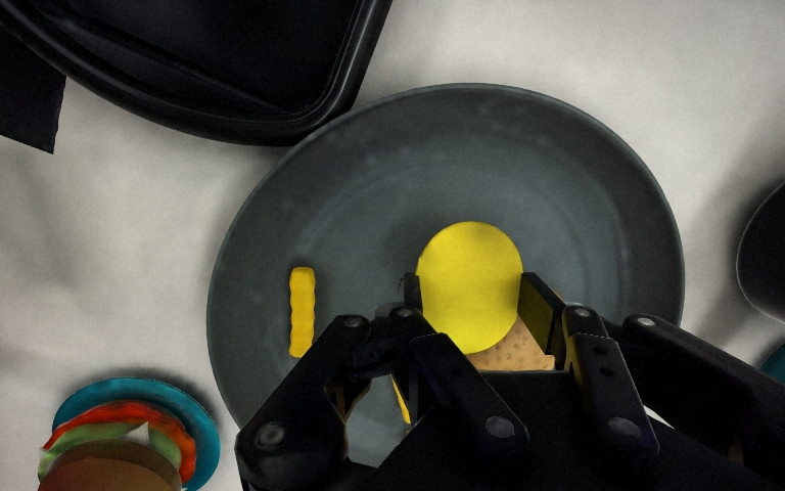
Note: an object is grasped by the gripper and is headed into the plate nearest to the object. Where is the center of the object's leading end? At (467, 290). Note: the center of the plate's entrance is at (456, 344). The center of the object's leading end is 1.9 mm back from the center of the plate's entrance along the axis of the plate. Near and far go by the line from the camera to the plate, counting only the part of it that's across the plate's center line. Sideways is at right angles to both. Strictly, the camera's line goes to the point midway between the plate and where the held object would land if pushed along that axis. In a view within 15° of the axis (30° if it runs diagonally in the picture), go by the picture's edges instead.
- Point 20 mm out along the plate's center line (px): (467, 368)
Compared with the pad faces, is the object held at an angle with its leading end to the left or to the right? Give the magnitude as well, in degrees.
Can't tell exactly from this view: probably between 13° left and 34° right. A closer look or another angle would help.
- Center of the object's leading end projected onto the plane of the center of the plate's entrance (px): (466, 288)
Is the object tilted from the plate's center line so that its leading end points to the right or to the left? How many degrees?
Right, 4°
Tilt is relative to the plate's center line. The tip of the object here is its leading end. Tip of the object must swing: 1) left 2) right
1
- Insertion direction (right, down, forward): [-0.08, -0.29, 0.95]
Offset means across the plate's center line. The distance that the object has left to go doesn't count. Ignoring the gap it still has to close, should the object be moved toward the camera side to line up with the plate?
No
